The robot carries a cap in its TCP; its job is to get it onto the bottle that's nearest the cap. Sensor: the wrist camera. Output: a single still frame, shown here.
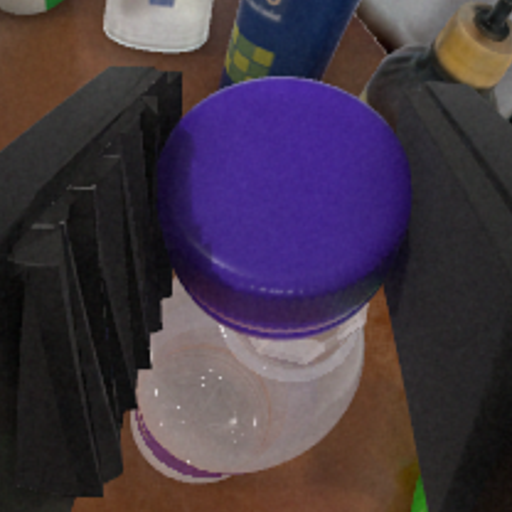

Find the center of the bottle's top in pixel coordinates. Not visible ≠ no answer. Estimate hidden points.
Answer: (309, 284)
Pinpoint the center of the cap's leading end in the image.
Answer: (280, 236)
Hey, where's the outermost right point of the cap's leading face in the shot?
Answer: (389, 236)
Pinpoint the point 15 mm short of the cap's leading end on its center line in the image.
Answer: (285, 176)
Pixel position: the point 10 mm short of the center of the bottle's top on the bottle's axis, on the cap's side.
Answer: (326, 264)
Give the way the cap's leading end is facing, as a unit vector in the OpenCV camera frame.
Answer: [-0.03, 0.54, 0.84]
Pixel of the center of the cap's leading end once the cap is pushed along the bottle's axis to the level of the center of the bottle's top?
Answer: (244, 299)
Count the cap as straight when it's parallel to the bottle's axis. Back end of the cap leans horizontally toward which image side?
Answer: Left
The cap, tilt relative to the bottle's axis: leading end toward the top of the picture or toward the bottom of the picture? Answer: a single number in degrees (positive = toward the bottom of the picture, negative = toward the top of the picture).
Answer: 2
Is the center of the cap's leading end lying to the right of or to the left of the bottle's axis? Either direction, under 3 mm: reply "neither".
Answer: left
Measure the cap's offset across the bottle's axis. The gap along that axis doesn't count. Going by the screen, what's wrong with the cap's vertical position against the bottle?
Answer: It's low
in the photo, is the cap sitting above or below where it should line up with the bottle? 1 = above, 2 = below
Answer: 2
